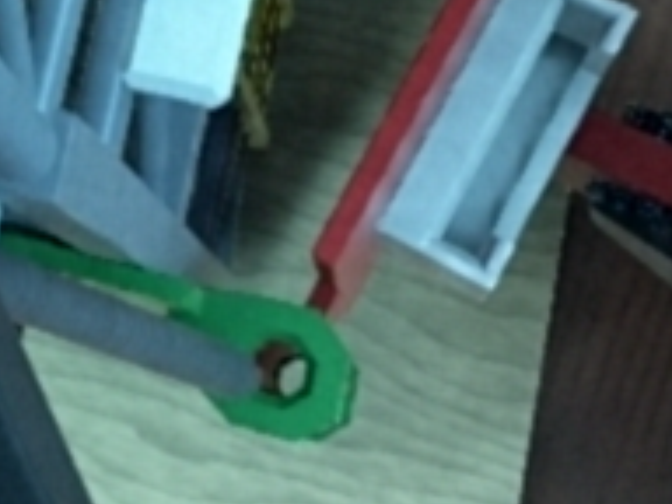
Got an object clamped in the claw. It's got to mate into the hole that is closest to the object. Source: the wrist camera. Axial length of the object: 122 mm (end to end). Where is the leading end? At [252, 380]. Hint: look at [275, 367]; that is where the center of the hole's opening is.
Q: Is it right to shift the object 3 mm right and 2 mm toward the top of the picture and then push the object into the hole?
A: No. Tilt the object's tail end 17.1° right and 6.8° toward the bottom of the picture, pivoting on its leading end. Then make that move, and guide it straight in.
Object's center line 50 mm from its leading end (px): [63, 307]
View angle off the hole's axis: 3.6°
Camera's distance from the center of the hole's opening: 23.8 cm
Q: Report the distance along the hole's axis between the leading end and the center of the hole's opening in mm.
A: Can't tell exactly from nearly end-on: about 0 to 22 mm. A look from the side would help.
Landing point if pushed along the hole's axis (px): [254, 381]
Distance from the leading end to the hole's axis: 3 mm
